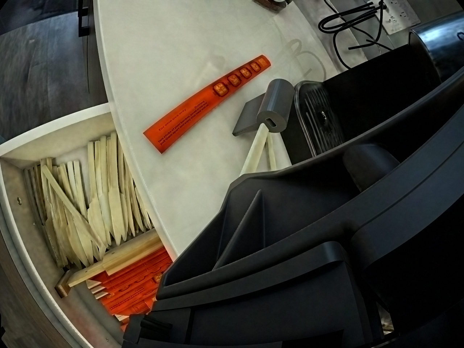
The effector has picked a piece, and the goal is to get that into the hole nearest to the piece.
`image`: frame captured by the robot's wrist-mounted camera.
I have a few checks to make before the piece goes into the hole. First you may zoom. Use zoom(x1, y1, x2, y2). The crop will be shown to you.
zoom(200, 90, 300, 190)
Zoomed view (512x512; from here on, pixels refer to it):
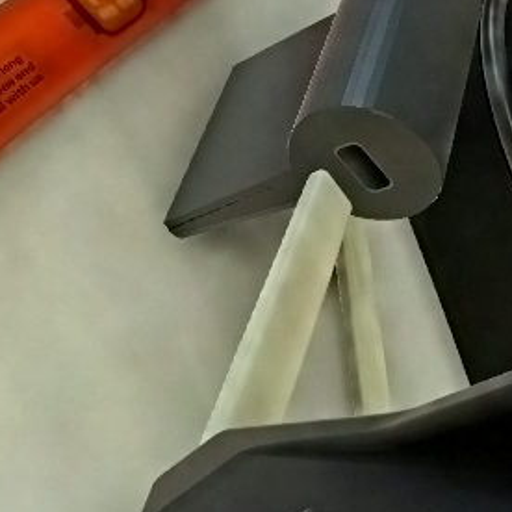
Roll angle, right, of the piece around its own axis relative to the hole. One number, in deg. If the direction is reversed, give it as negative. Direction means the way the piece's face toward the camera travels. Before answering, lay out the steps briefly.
Across its leading end, its midline runs from [317, 167] to [347, 207]
Matched to the hole, that would run from [317, 167] to [346, 207]
So it's rolled about 1° left
=> -1
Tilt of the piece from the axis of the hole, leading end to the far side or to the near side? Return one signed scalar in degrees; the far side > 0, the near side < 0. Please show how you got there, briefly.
If it were straight, the piece would be seen about 50° from end-on
It's seen about 34° from end-on
Its back end leans 50 - 34 = 16° to the near side, so its leading end points to the far side
=> +16
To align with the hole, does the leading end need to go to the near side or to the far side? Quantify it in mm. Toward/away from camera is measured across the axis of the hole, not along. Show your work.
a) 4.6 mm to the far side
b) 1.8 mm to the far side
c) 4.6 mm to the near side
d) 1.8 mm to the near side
Leading end at [332, 187], hole at [363, 167]
Gap along the axis ≈ 8.0 mm
Pushed straight in, it lands at [343, 153]
Its miss has a component of 6.8 px to the near side
Scale that way ≈ 3.87 px/mm
Offset = 6.8 / 3.87 = 1.8 mm
=> b
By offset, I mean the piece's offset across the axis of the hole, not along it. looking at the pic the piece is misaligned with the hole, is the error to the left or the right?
to the left
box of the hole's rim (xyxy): [333, 142, 393, 191]
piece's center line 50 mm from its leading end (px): [256, 395]
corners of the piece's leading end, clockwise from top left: [308, 171], [326, 163], [355, 203], [338, 211]
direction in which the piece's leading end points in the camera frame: [0.32, -0.71, 0.63]
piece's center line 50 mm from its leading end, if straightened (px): [244, 448]
